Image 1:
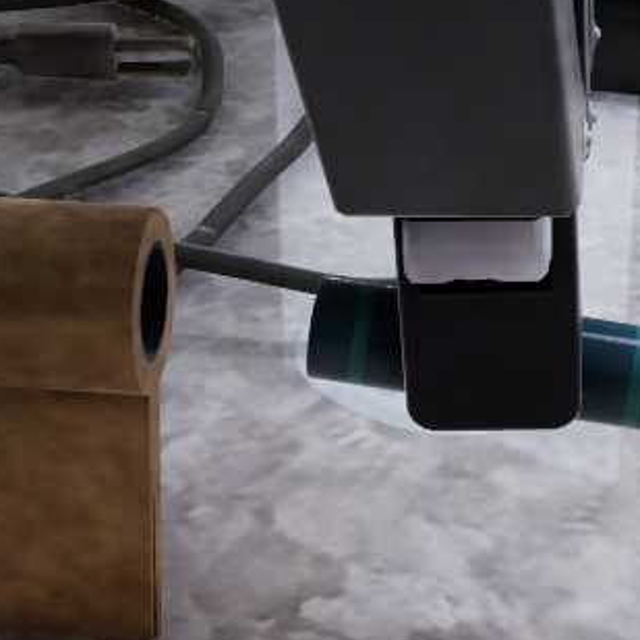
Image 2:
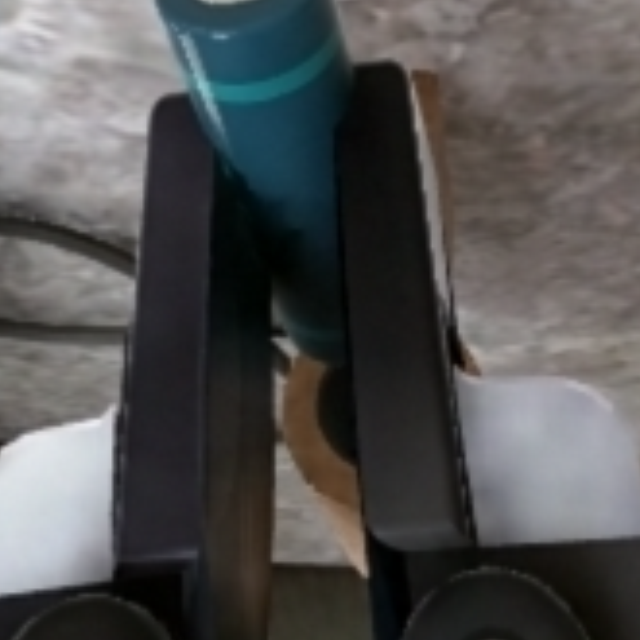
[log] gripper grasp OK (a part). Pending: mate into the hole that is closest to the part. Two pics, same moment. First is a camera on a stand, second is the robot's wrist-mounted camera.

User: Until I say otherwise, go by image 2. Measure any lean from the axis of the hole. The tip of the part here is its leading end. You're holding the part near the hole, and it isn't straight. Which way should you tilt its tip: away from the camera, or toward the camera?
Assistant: away
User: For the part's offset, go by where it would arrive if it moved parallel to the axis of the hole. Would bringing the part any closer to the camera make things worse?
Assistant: No
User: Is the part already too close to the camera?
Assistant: No
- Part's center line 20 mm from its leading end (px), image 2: [310, 198]
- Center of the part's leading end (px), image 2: [345, 308]
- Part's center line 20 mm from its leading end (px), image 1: [462, 349]
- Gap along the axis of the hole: 20.4 mm
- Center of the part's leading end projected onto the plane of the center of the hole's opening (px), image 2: [367, 376]
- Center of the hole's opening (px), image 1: [154, 301]
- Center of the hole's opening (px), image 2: [381, 400]
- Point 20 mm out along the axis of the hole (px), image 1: [306, 311]
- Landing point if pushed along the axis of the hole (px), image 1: [158, 315]
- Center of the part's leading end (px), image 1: [311, 325]
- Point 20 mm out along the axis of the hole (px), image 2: [361, 336]
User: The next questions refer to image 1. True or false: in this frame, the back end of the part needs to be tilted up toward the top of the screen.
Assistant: True
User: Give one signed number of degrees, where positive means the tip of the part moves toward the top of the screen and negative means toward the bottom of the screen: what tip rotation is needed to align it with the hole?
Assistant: -5
